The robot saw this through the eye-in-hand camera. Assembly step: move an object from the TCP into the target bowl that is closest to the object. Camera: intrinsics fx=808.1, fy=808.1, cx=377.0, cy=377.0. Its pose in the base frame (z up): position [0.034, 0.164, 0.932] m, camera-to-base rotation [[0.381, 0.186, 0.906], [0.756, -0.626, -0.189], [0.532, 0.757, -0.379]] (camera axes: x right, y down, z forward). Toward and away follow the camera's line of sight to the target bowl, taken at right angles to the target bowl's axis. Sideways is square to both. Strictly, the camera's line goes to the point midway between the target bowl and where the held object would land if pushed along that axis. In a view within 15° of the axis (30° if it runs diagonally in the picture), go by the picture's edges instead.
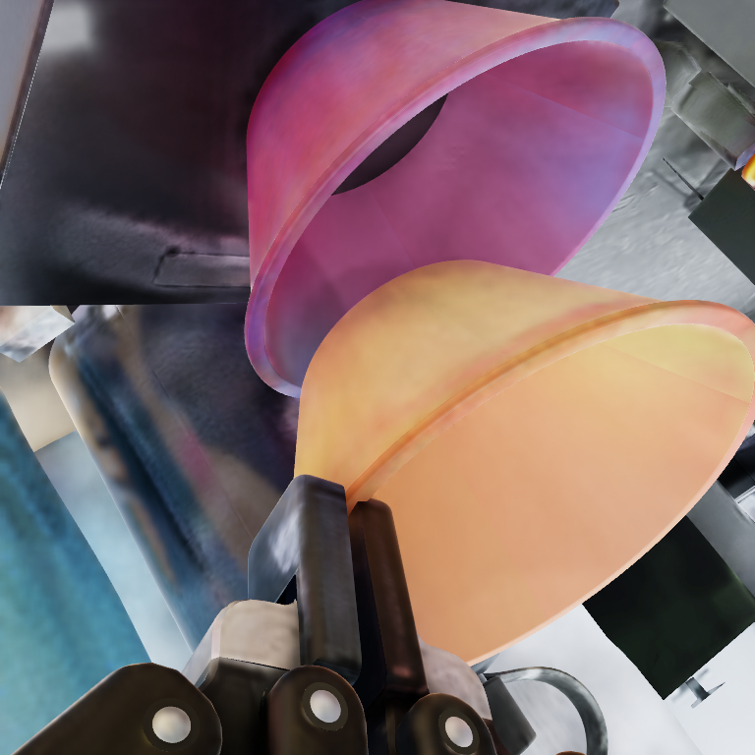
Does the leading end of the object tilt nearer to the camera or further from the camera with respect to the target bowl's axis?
further

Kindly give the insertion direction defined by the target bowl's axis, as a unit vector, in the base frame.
[0.00, 0.00, -1.00]

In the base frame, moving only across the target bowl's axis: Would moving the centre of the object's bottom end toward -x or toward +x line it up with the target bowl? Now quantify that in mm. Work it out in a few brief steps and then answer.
Move to the right ≈ 28.0 mm, along [0.08, 1.00, 0.00]
Move further from the camera ≈ -7.8 mm, along [1.00, -0.08, 0.00]
x: 28.0 × 0.08 + -7.8 × 1.0 = -5.6 mm
Answer: 5.6 mm -x

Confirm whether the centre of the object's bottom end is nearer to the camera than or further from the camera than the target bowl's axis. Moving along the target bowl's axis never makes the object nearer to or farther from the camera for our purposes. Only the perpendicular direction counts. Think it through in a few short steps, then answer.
Leading end at x=412, y=359, target bowl at x=465, y=244
Gap along the axis ≈ 12.6 mm
Pushed straight in, it lands at x=386, y=323
Its miss has a component of 13.3 px further from the camera
Scale that way ≈ 1.7 px/mm
Offset = 13.3 / 1.7 = 7.8 mm
Answer: further

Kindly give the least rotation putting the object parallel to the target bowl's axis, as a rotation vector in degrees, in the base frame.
[2, 14, 0]

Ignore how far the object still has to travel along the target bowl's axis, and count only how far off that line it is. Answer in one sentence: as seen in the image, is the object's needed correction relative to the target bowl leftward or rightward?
Its needed correction is rightward.

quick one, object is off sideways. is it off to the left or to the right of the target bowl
to the left

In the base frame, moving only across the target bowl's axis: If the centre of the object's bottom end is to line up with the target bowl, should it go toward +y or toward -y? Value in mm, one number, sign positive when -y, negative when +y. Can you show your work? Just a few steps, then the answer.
Move to the right ≈ 28.0 mm, along [0.08, 1.00, 0.00]
Move further from the camera ≈ -7.8 mm, along [1.00, -0.08, 0.00]
y: 28.0 × 1.0 + -7.8 × -0.08 = 28.6 mm
Answer: -28.6

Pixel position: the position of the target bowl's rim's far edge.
x=504, y=314

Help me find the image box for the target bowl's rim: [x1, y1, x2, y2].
[266, 40, 649, 389]

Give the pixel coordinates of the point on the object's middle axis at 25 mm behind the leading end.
x=463, y=427

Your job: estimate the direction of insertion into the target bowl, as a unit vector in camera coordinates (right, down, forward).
[-0.53, -0.76, 0.38]

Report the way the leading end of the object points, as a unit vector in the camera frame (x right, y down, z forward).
[-0.45, -0.66, 0.60]

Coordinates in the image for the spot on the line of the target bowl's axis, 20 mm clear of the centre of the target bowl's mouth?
x=513, y=302

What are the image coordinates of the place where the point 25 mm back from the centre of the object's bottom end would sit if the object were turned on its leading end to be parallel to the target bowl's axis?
x=469, y=436

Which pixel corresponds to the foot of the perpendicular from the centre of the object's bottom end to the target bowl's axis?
x=495, y=280
